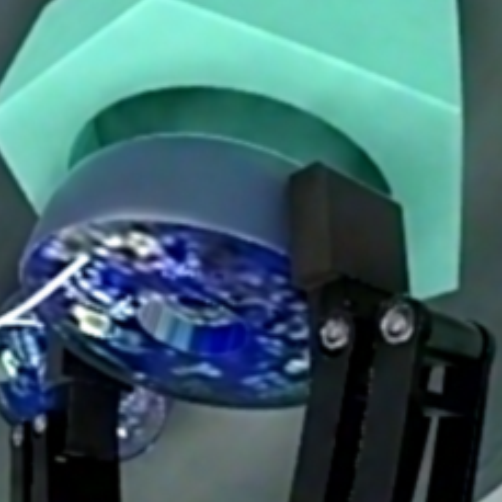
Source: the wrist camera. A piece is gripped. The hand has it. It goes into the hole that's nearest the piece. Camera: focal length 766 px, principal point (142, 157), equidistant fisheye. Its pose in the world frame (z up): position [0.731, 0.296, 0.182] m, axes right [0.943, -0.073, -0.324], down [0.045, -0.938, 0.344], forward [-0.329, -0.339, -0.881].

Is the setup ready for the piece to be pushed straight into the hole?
Not yet. Move the piece 1 mm right. Then guide it straight in.

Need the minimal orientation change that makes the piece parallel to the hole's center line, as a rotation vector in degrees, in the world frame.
[1, 0, 0]

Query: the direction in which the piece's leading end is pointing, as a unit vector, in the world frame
[0.01, 0.45, -0.89]

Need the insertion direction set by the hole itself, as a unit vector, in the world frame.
[0.01, 0.46, -0.89]

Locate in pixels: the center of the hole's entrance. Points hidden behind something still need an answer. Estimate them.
(227, 210)

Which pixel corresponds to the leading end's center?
(216, 241)

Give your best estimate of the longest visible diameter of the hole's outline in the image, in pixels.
334

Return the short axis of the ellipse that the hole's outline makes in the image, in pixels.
205

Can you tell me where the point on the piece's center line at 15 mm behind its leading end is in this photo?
(198, 306)

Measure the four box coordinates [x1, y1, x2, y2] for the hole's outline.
[68, 85, 397, 300]

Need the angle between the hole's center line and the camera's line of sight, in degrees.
53

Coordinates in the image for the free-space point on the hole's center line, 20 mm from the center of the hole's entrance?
(206, 295)

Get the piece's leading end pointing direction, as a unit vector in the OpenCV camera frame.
[0.27, -0.73, 0.63]

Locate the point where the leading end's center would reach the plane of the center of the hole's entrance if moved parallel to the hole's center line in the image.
(224, 209)

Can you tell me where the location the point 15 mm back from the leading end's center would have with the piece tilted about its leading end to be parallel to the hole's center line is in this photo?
(198, 307)
